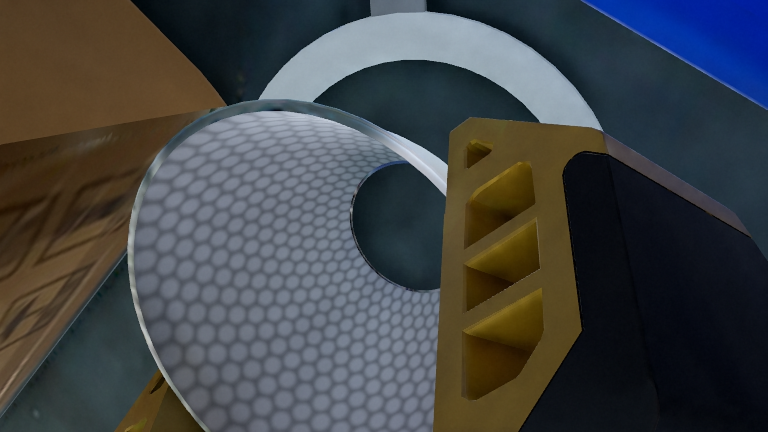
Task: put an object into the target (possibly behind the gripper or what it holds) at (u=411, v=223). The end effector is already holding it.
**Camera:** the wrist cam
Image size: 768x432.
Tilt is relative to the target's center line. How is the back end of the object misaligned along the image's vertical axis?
Tilted down
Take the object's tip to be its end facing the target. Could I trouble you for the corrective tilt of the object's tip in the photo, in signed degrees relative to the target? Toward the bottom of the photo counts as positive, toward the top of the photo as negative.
+7°
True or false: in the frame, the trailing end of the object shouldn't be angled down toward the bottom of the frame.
True
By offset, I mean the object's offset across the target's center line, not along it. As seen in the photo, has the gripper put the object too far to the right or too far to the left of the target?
It has put it too far to the right.
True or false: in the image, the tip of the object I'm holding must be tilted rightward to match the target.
False
